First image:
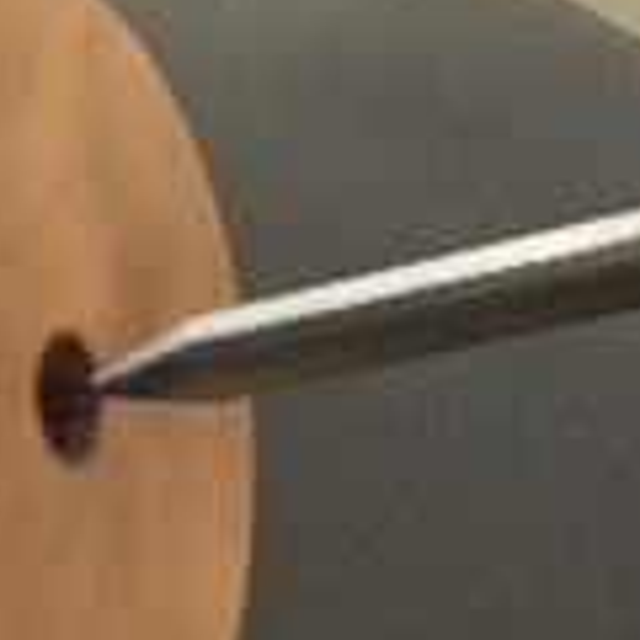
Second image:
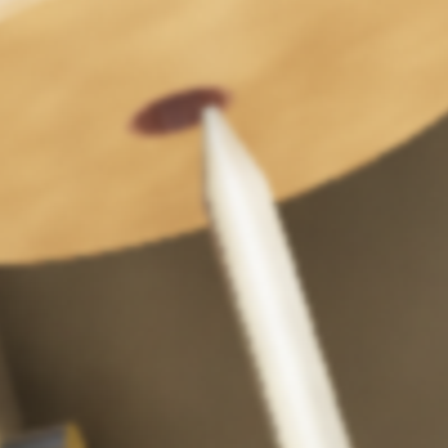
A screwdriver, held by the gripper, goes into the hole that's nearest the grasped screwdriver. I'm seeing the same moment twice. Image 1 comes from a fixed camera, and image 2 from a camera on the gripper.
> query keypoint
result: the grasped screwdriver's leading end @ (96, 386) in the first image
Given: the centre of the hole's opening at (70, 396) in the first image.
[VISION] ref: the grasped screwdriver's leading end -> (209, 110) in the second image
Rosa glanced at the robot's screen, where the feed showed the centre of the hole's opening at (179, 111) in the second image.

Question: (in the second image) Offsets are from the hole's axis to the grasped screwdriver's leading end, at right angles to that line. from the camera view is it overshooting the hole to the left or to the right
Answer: to the right
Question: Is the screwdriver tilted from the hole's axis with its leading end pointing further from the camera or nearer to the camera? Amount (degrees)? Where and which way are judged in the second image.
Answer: further, 6.0°
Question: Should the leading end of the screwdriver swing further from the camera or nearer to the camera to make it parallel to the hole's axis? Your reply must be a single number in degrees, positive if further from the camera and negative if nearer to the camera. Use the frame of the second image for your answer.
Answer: -6.0
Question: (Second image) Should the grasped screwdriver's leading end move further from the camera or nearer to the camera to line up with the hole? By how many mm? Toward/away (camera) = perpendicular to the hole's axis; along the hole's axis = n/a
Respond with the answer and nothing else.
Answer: 0.0 mm
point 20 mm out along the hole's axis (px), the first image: (479, 350)
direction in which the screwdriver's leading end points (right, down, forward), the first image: [-0.91, 0.26, 0.31]
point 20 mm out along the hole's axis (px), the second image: (272, 409)
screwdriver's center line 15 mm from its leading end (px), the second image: (274, 323)
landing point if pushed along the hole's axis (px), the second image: (207, 103)
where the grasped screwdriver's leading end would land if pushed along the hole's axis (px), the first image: (87, 388)
